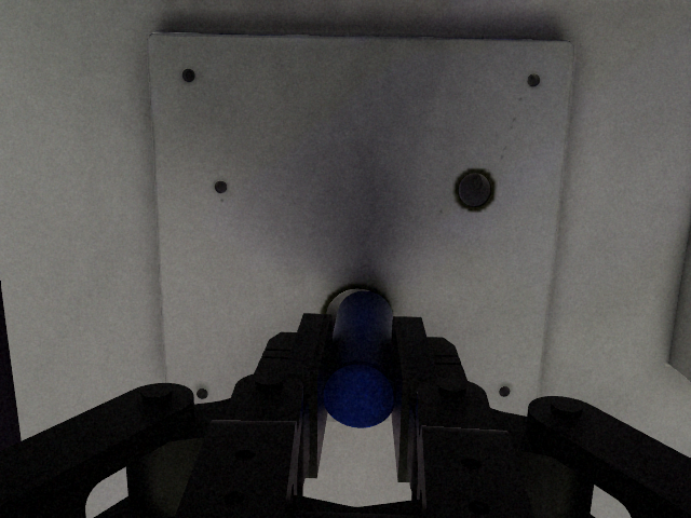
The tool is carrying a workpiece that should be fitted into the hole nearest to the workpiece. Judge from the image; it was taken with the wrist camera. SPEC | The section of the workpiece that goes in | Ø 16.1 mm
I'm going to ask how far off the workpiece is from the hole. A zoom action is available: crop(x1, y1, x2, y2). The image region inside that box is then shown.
crop(240, 180, 460, 400)
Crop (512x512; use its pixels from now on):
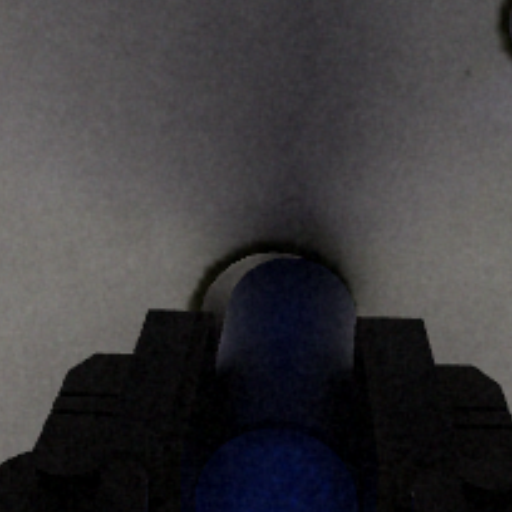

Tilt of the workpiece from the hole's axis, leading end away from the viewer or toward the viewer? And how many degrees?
Away, 2 degrees

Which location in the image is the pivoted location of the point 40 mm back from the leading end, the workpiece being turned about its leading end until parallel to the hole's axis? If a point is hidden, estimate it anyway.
(321, 465)

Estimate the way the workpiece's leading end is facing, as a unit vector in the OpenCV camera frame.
[0.05, -0.25, 0.97]

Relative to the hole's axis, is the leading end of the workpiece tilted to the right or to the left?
Right

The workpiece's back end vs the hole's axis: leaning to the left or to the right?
Left

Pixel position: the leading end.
(291, 317)

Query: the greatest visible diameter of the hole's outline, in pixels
145 px

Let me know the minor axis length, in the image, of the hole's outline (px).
133 px

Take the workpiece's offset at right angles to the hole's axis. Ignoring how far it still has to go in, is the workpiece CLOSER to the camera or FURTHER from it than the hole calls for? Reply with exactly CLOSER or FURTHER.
CLOSER

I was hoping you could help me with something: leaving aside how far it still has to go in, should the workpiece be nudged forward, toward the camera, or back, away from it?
back

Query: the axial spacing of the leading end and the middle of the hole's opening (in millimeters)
3.4 mm

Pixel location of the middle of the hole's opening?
(272, 321)

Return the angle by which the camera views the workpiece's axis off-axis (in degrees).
20 degrees

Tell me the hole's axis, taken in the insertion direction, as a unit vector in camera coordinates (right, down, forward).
[-0.04, -0.27, 0.96]

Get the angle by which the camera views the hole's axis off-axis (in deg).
21 degrees
